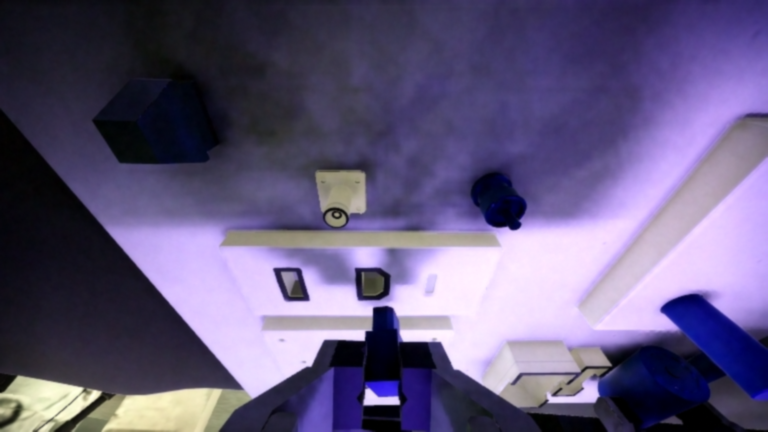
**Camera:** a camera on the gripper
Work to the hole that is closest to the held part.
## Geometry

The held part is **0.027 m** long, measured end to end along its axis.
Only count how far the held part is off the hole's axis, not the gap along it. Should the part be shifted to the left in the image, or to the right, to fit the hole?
It should be shifted to the left.
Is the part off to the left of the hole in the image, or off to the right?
It's off to the right.
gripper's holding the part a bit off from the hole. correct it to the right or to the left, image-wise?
to the left
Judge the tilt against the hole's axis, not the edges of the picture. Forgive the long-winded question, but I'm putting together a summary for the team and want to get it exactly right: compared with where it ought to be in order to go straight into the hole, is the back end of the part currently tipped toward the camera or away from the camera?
Away
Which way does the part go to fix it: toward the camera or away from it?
Toward the camera, 4.7 mm.
